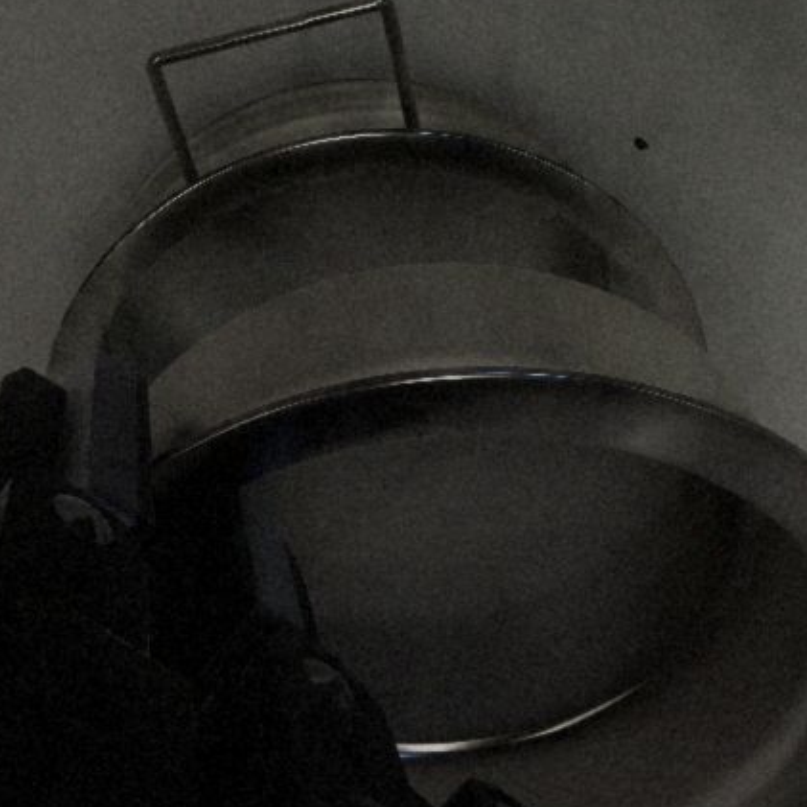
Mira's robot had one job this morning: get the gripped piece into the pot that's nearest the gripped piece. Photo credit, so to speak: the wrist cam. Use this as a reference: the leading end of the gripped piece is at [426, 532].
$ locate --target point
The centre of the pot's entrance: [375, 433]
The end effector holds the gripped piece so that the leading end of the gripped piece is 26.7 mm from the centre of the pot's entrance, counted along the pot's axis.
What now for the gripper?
Swing the gripped piece's tail end 3° to the right and 2° toward the viewer, pivoting on its leading end. Move the gripped piece 4 mm to the left and 4 mm away from the viewer. Then push it straight in.
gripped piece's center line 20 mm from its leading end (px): [445, 660]
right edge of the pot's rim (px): [671, 380]
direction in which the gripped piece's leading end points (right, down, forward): [0.02, -0.50, 0.86]
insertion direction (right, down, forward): [-0.02, -0.46, 0.89]
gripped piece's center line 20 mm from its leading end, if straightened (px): [452, 654]
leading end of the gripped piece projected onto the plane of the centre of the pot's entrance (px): [399, 405]
